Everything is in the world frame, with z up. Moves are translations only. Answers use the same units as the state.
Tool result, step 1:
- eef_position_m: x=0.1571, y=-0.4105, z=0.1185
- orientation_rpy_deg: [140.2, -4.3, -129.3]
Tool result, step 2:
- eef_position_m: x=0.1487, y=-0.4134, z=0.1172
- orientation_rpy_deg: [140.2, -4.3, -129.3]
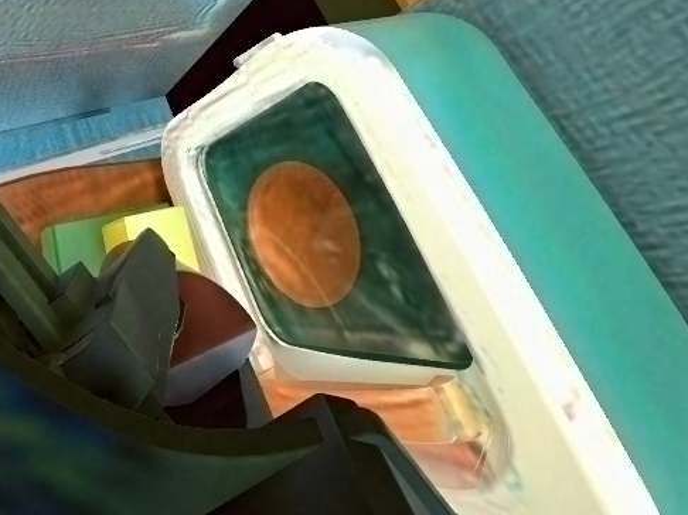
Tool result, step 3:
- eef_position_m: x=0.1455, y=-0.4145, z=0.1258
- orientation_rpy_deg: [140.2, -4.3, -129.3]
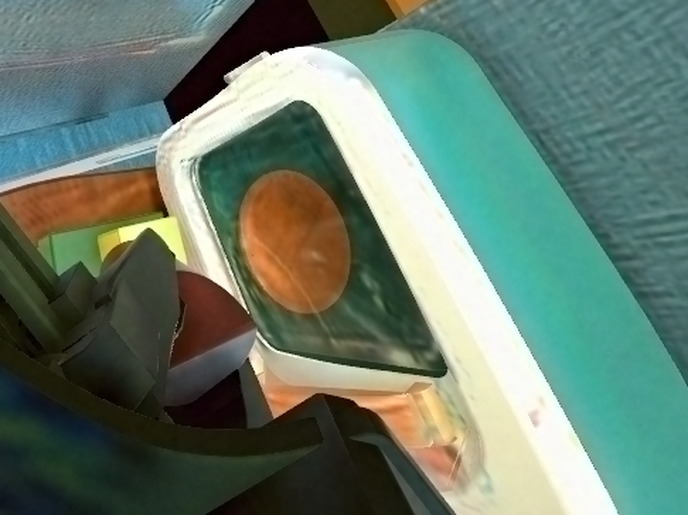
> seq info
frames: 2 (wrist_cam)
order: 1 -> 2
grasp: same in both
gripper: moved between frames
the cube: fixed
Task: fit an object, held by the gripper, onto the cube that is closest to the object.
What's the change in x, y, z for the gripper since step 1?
x=-0.0116, y=-0.0040, z=0.0073
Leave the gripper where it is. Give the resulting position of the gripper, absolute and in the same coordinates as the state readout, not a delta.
x=0.1455, y=-0.4145, z=0.1258
